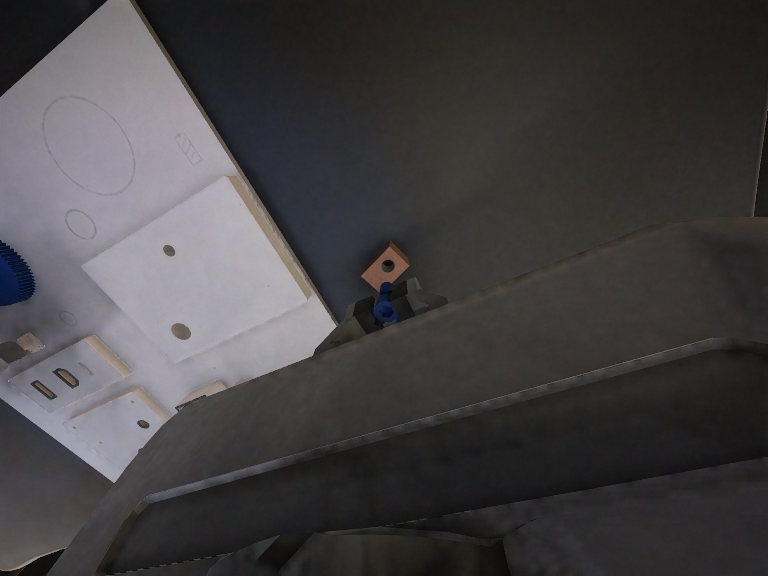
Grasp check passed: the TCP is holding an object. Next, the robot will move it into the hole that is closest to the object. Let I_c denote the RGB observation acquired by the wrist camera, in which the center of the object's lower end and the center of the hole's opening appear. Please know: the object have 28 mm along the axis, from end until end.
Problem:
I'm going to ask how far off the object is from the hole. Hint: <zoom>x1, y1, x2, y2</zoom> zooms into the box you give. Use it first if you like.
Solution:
<zoom>330, 240, 430, 340</zoom>
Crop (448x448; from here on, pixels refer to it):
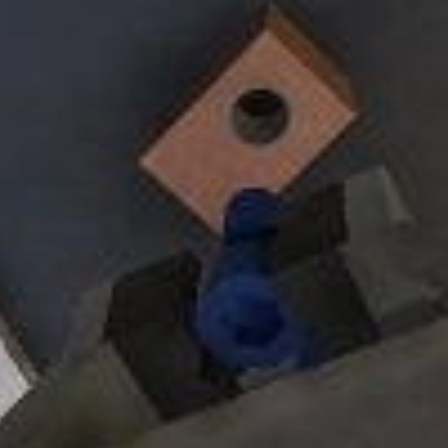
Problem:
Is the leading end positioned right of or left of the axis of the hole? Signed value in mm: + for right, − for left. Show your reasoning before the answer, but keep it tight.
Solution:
Leading end at [254, 212], hole at [259, 117]
Gap along the axis ≈ 35.6 mm
Pushed straight in, it lands at [258, 136]
Its miss has a component of 0.0 px left
Scale that way ≈ 5.97 px/mm
Offset = 0.0 / 5.97 = 0.0 mm
So: 0.0
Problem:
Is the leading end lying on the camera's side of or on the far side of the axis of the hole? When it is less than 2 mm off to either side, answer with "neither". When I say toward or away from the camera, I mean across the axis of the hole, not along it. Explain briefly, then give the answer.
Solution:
Leading end at [254, 212], hole at [259, 117]
Gap along the axis ≈ 35.6 mm
Pushed straight in, it lands at [258, 136]
Its miss has a component of 19.0 px away from the camera
Scale that way ≈ 5.74 px/mm
Offset = 19.0 / 5.74 = 3.3 mm
So: Far side
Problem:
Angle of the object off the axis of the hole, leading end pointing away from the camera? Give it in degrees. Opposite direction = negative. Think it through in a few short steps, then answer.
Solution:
If it were straight, the object would be seen about 21° from end-on
It's seen about 27° from end-on
Its rear end leans 27 - 21 = 6° away from the camera, so its leading end points towards the camera
So: -6
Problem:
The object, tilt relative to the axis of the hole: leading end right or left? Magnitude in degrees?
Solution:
0°
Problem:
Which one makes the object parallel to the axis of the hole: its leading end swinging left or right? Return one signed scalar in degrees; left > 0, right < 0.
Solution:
0
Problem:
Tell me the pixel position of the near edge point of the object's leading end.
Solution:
[256, 185]
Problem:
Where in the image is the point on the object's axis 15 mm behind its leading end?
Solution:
[251, 267]
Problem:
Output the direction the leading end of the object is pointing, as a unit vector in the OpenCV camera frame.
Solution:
[0.04, -0.46, 0.89]
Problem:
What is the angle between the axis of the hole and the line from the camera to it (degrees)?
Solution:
16
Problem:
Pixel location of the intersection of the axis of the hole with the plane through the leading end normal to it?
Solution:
[256, 190]
